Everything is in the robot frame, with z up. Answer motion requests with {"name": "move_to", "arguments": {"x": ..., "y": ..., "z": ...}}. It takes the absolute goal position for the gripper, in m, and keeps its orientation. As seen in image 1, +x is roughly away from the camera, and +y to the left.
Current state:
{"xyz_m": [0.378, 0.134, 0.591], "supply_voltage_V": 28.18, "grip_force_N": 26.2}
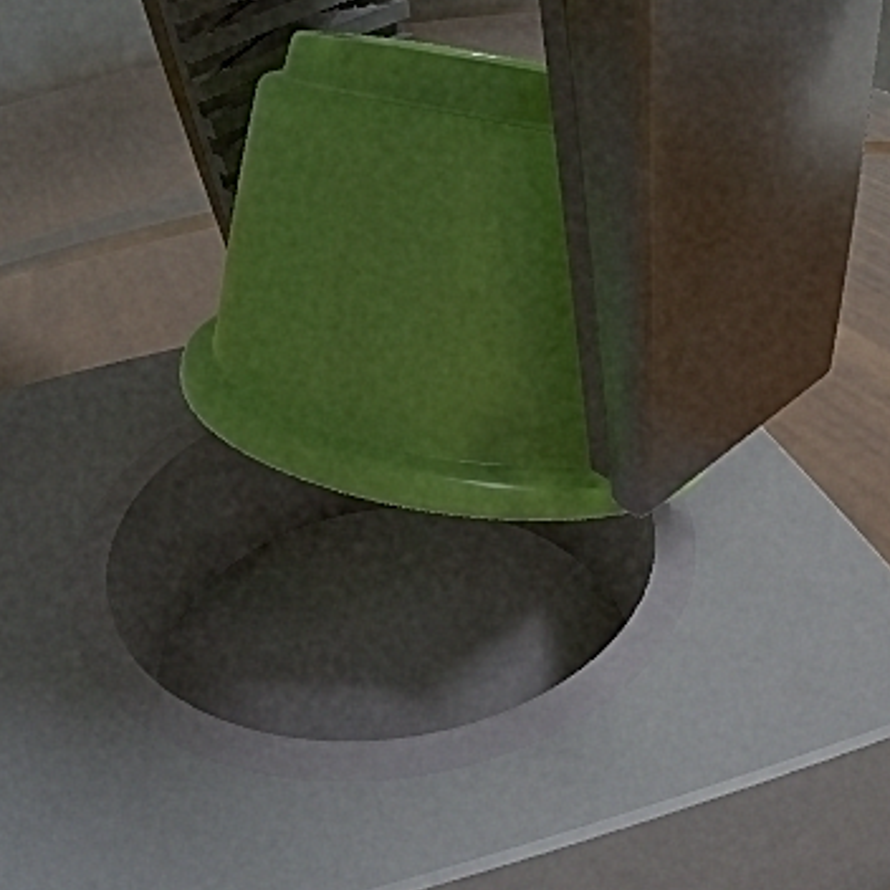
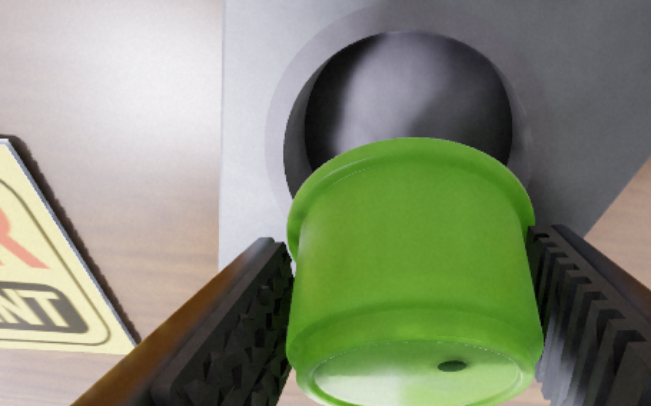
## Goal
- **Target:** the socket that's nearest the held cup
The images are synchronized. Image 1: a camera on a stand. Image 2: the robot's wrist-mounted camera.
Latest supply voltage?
28.18 V
